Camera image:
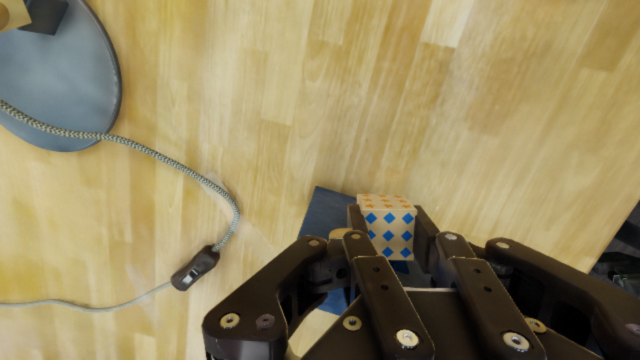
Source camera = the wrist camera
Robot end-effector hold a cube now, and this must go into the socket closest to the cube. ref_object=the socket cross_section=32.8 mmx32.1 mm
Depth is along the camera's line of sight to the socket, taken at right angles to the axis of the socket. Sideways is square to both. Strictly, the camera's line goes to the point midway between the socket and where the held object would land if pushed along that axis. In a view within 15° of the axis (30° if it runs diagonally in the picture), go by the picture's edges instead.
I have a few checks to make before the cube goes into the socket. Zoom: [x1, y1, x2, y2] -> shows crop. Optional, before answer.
[270, 180, 430, 340]
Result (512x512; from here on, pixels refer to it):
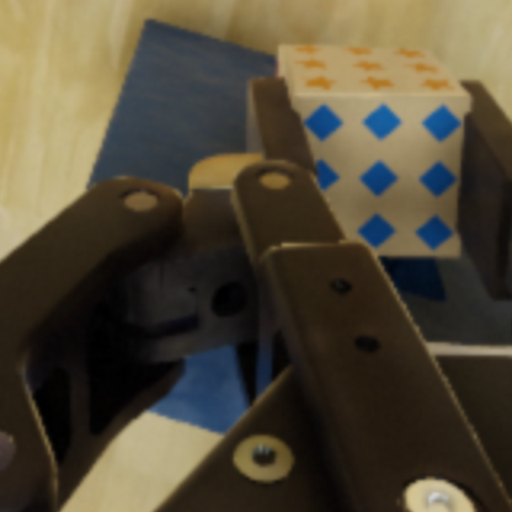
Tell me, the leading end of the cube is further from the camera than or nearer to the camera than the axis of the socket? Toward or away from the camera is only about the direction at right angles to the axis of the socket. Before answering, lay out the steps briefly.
Leading end at (357, 221), socket at (353, 228)
Gap along the axis ≈ 5.2 mm
Pushed straight in, it lands at (348, 243)
Its miss has a component of 16.6 px nearer to the camera
Scale that way ≈ 2.62 px/mm
Offset = 16.6 / 2.62 = 6.3 mm
=> Nearer
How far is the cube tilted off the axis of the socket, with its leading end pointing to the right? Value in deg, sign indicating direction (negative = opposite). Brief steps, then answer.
Leading end at (357, 221)
30 mm back along its center line: (369, 69)
If it were straight, that would be at (415, 84)
The difference has a component of 47.7 px to the left
At about 5.76 px/mm, that's 47.7 / 5.76 = 8.3 mm
Its tail end leans asin(8.3 / 30) = 16° that way, so its leading end points to the right
=> 16
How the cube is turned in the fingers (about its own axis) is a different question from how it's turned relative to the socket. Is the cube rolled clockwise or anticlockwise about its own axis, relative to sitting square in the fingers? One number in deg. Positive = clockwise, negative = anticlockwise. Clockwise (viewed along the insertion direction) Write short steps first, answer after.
Across its leading end, its midline runs from (278, 218) to (437, 224)
Square in the fingers, that would run from (278, 218) to (437, 225)
So it's rolled about 1° anticlockwise
=> -1
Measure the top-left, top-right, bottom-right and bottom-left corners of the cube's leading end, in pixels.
(271, 186), (417, 191), (460, 264), (286, 257)
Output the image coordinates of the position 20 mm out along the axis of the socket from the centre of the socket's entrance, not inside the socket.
(389, 142)
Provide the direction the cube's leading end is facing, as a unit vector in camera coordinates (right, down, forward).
[-0.03, 0.98, 0.22]
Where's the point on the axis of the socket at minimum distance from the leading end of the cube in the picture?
(362, 206)
